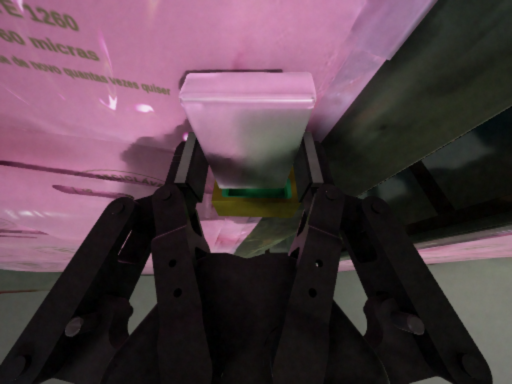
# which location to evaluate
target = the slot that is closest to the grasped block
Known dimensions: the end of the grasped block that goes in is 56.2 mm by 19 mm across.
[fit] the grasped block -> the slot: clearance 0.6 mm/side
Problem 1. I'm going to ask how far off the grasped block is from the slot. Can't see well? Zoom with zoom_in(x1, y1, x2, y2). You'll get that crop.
zoom_in(170, 20, 380, 230)
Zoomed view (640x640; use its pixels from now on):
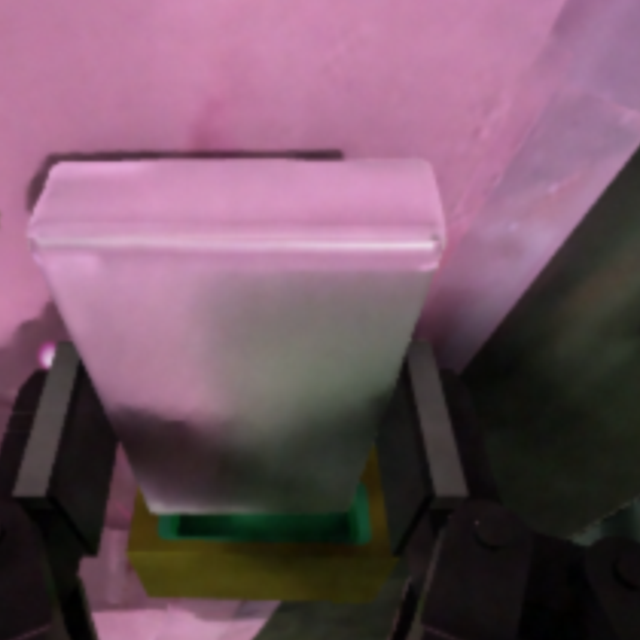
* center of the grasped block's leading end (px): (249, 487)
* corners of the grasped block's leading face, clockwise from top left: (155, 460), (343, 460), (348, 515), (149, 516)
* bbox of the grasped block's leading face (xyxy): [149, 460, 348, 516]
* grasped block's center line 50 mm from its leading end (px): (244, 357)
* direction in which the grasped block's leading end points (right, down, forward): [0.00, 0.43, 0.90]
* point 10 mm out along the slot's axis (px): (265, 491)
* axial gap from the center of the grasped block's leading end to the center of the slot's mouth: 12.9 mm
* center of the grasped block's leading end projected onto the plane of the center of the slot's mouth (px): (249, 510)
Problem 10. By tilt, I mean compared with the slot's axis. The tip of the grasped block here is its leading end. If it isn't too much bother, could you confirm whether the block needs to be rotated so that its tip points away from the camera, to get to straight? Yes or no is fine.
No
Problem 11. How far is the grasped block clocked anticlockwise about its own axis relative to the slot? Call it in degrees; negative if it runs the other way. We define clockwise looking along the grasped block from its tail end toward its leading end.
1
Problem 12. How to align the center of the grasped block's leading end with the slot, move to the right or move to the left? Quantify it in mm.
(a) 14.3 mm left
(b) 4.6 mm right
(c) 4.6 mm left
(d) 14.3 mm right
b
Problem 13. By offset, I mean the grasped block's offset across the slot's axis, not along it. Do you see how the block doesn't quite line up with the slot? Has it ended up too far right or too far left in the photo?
It's ended up too far left.
